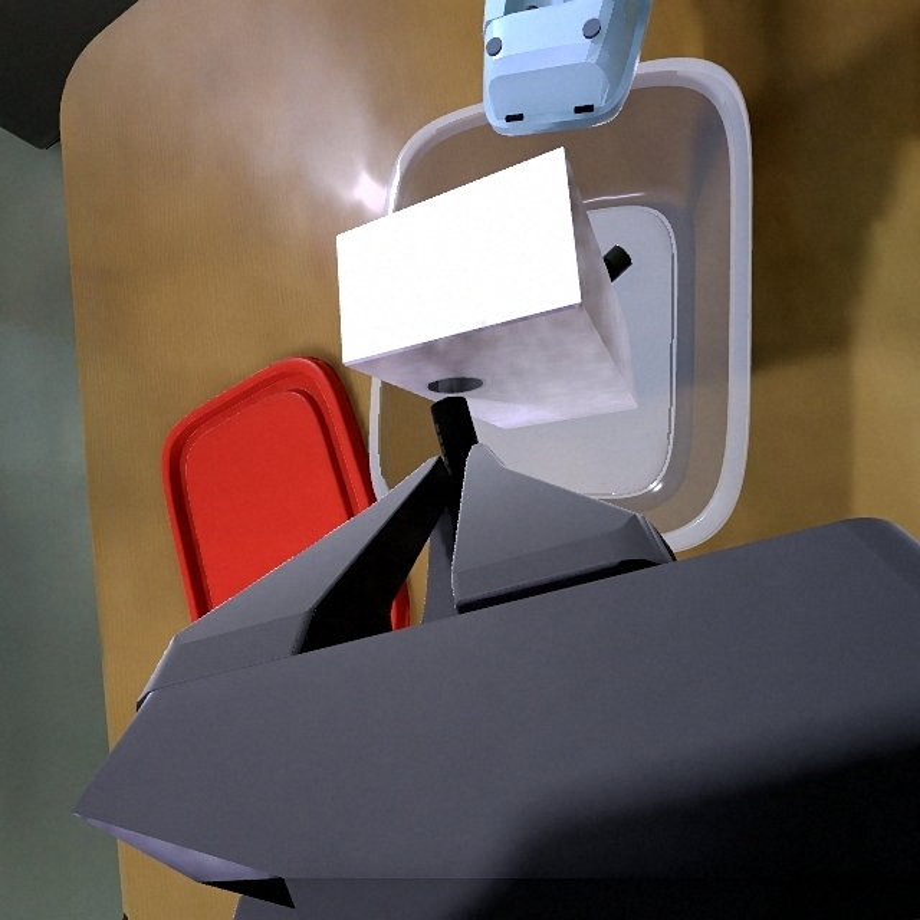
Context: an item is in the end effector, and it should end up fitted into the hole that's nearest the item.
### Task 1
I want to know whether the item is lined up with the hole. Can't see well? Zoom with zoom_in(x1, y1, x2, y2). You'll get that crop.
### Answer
zoom_in(370, 350, 520, 500)
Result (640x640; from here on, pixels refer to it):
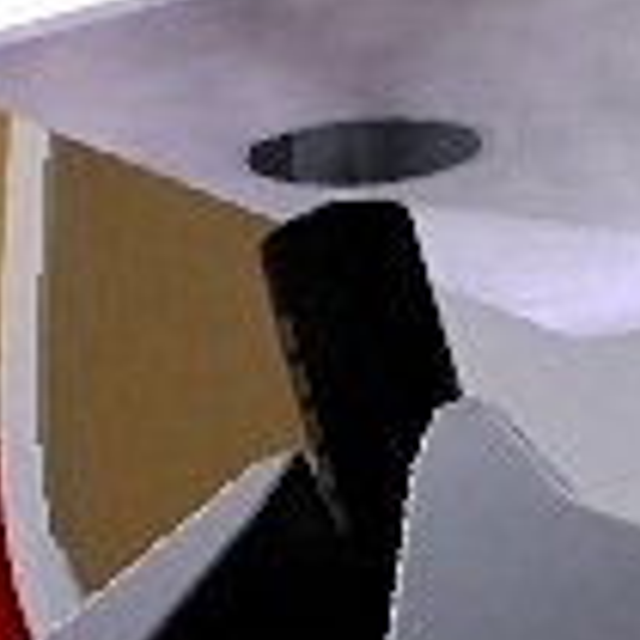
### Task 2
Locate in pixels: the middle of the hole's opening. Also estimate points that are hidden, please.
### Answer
(362, 154)
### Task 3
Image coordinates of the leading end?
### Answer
(326, 210)
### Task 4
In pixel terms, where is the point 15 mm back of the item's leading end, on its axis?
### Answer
(389, 431)
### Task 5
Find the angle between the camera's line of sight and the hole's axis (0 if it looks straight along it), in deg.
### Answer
74°
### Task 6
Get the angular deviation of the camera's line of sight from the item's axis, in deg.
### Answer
71°
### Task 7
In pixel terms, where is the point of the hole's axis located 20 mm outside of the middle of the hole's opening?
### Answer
(387, 465)
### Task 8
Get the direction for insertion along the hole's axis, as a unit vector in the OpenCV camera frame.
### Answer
[-0.08, -0.99, 0.12]
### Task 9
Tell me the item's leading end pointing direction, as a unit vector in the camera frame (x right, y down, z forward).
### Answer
[-0.26, -0.94, 0.21]
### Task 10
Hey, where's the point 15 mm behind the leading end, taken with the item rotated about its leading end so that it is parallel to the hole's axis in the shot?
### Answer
(344, 443)
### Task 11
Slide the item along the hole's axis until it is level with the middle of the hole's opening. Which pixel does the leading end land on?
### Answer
(322, 160)
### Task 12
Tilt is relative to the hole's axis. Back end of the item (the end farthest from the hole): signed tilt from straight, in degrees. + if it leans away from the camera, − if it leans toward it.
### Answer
-5°
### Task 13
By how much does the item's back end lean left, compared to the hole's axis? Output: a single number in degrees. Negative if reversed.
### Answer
-11
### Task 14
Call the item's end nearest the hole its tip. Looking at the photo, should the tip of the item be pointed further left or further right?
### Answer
It should be pointed further right.
